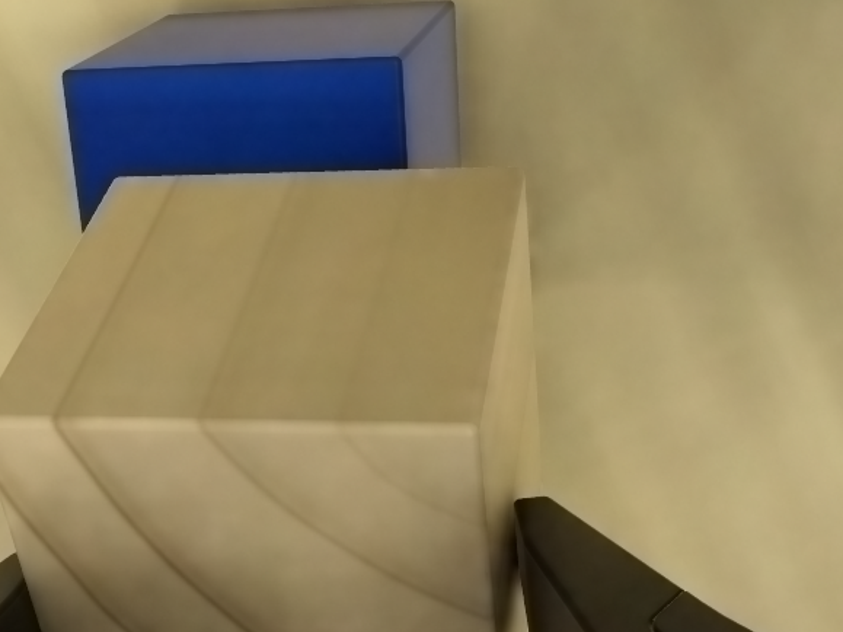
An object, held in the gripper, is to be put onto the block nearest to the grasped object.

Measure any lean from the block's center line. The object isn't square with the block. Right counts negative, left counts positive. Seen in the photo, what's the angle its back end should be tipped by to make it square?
2°
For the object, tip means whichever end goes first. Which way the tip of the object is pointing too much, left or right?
It points too much to the left.
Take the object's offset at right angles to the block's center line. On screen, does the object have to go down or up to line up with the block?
Up
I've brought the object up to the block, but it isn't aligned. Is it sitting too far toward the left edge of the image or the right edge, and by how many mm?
The right edge, 21.2 mm
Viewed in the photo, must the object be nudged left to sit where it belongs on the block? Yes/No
Yes
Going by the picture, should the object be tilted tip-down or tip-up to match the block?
tip-down
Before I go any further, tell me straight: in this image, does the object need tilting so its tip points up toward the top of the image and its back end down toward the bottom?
No
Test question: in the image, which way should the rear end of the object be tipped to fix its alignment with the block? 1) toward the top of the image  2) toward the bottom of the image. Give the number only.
1
